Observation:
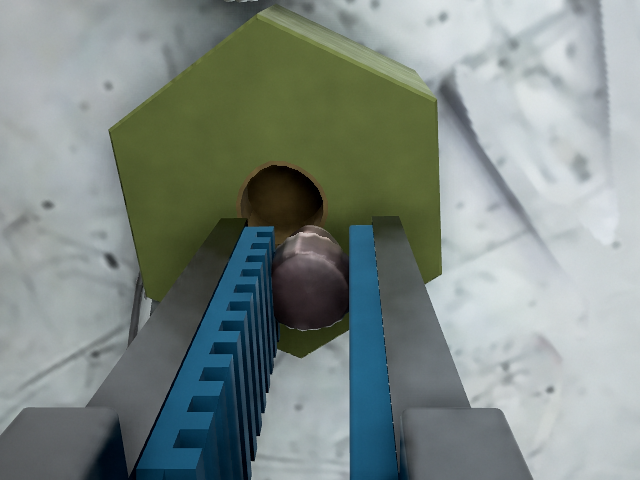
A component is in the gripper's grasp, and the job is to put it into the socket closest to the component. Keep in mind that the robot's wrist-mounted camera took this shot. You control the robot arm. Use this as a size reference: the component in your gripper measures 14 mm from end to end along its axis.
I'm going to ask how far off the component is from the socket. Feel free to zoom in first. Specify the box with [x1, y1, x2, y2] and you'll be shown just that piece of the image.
[200, 160, 430, 390]
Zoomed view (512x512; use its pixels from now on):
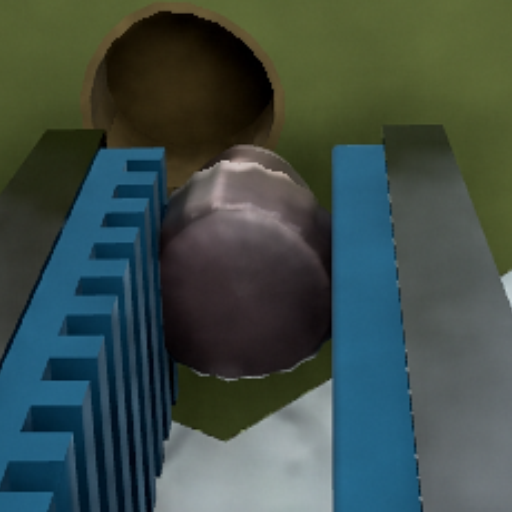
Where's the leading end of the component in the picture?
[250, 195]
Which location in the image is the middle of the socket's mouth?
[181, 102]
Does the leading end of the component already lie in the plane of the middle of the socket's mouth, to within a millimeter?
no
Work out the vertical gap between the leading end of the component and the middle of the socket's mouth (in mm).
7.2 mm
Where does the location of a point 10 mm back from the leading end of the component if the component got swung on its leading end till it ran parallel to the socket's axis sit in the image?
[244, 263]
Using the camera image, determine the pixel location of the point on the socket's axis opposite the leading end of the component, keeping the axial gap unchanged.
[171, 140]
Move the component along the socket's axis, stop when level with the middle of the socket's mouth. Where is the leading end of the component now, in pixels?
[254, 155]
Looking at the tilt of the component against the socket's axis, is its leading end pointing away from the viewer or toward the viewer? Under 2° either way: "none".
none
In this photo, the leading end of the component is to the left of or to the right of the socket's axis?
right
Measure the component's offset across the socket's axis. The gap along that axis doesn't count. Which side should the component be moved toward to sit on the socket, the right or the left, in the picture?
left
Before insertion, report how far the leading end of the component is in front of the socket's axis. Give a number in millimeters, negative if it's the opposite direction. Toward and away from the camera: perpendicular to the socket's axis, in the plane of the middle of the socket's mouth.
-3.0
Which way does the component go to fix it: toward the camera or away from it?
Toward the camera, 3.0 mm.
